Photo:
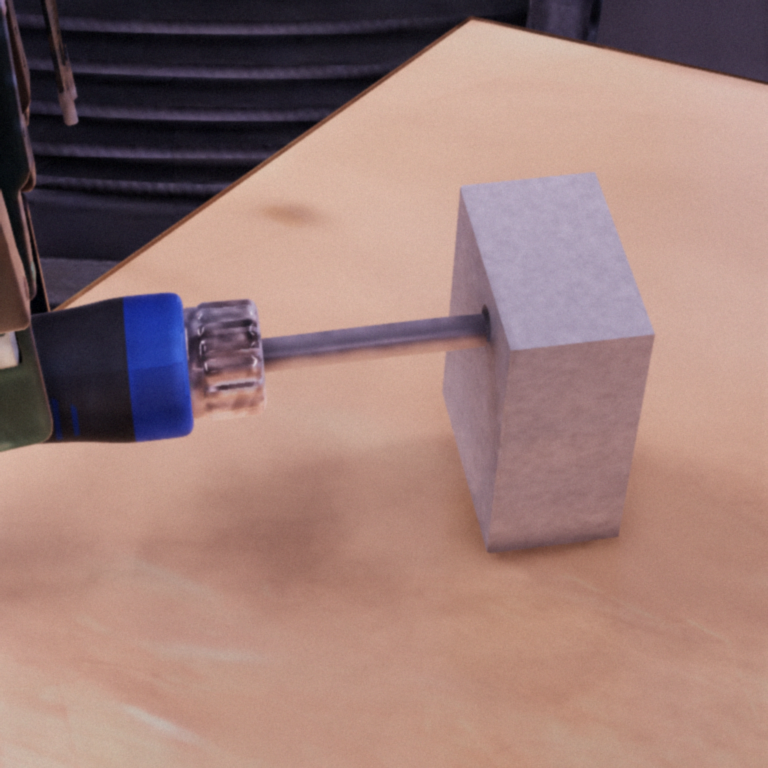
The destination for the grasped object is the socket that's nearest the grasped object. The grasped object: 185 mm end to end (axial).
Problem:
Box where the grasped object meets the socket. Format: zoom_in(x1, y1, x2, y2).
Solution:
zoom_in(350, 260, 500, 410)
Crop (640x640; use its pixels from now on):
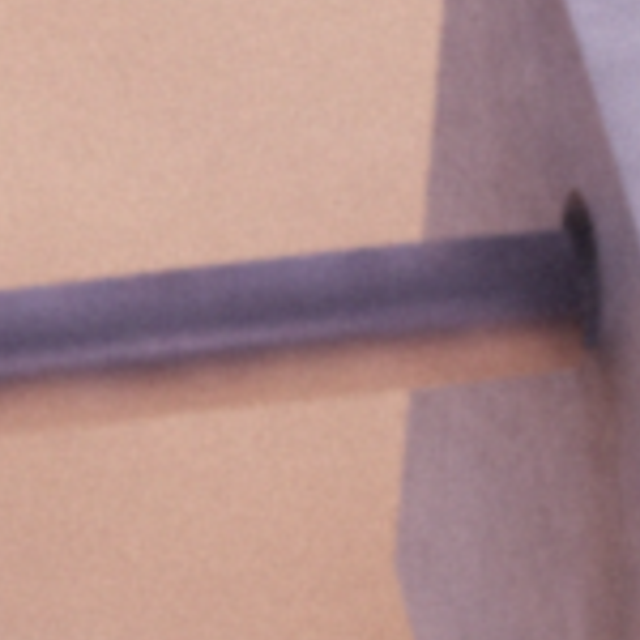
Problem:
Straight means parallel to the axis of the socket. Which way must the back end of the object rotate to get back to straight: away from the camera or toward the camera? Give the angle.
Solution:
Toward the camera, 5°
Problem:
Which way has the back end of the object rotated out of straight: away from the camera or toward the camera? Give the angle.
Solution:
Away from the camera, 5°
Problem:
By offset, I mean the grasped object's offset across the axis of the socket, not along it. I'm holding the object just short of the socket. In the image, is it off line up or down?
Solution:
down
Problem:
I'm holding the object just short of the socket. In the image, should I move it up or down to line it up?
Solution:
up
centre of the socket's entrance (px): (582, 269)
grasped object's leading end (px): (573, 298)
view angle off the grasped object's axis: 83°
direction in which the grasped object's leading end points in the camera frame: [0.99, -0.11, 0.07]
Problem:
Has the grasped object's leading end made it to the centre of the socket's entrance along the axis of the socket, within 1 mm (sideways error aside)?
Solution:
yes
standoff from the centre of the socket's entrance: 1 mm
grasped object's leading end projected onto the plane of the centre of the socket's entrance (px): (587, 297)
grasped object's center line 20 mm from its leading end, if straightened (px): (216, 338)
